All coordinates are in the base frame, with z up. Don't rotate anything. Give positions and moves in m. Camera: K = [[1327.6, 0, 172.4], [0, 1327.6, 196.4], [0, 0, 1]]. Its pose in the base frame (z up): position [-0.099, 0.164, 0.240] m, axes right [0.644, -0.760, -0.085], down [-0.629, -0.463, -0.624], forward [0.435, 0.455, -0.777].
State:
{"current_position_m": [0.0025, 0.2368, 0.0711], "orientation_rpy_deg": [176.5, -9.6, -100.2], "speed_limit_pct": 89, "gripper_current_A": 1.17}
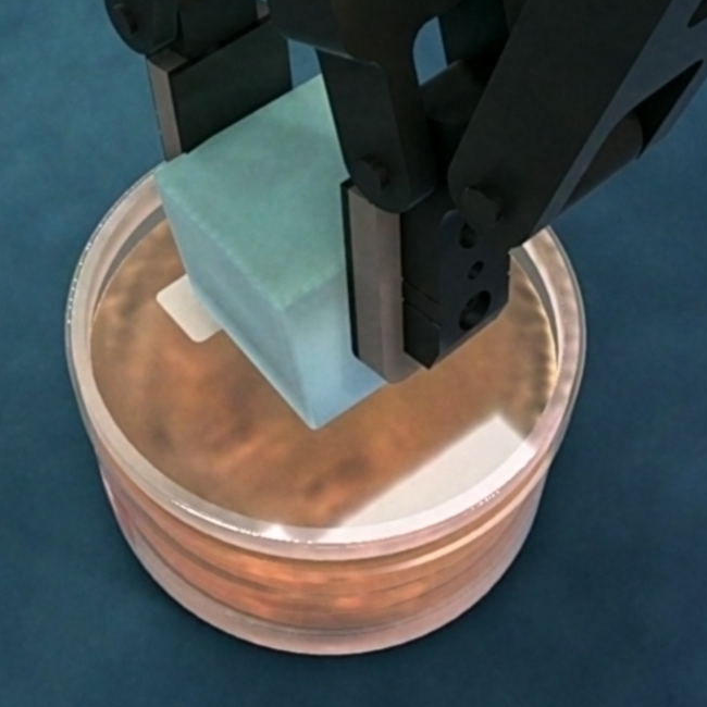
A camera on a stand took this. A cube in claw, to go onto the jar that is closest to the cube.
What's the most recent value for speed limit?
89%

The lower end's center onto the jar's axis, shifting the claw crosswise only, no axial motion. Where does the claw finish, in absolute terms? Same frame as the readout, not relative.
[0.0045, 0.2426, 0.0711]

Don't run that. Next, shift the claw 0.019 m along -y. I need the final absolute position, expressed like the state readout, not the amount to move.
[0.0025, 0.2178, 0.0711]
